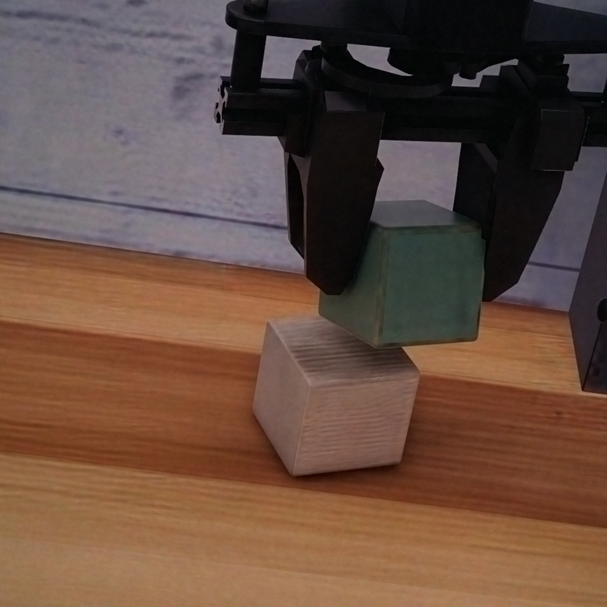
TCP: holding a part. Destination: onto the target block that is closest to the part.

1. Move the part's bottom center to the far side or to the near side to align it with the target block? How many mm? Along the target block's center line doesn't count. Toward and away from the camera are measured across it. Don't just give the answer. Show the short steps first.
Bottom at (396, 329), target block at (343, 343)
Gap along the axis ≈ 9.4 mm
Pushed straight on, it lands at (389, 361)
Its miss has a component of 7.9 px to the near side
Scale that way ≈ 2.11 px/mm
Offset = 7.9 / 2.11 = 3.7 mm
=> 3.7 mm to the far side
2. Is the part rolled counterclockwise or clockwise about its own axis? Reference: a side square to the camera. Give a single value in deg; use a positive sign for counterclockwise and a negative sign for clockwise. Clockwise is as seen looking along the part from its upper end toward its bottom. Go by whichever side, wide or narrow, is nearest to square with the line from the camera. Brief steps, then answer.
Across its bottom, its midline runs from (344, 332) to (446, 325)
Square to the camera, that would run from (337, 323) to (456, 334)
So it's rolled about 32° counterclockwise
=> 32
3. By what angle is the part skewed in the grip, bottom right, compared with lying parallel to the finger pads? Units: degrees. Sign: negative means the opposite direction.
0
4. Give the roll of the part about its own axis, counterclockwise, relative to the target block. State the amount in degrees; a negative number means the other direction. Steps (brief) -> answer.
Across its bottom, its midline runs from (344, 332) to (446, 325)
Matched to the target block, that would run from (342, 331) to (448, 326)
So it's rolled about 4° counterclockwise
=> 4
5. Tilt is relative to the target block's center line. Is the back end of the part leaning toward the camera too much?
No
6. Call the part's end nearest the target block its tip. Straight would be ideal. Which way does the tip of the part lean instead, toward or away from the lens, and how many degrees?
Toward the lens, 15°
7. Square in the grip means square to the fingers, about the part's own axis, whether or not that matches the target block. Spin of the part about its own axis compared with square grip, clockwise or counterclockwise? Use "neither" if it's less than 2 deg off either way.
counterclockwise
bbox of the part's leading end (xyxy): [315, 309, 480, 350]
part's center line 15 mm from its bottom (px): (402, 269)
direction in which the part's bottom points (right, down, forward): [-0.08, 0.96, 0.26]
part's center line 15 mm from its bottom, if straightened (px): (407, 276)
